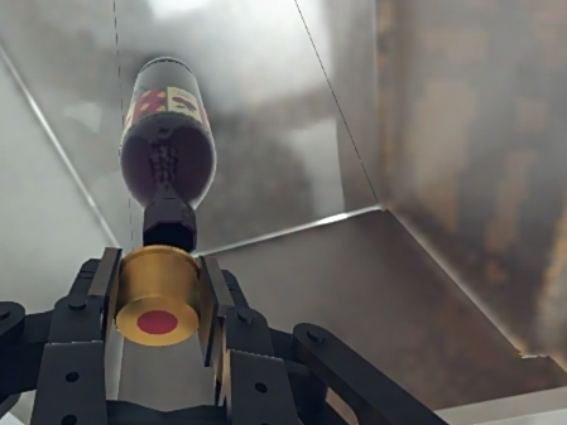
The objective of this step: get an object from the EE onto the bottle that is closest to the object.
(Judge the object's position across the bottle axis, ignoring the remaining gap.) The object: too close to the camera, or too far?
Too close
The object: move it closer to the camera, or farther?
Farther
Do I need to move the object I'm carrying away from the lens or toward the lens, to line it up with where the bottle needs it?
I need to move it away from the lens.
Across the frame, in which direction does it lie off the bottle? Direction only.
left
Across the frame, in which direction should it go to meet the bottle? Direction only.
right
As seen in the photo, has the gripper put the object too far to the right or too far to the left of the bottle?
It has put it too far to the left.
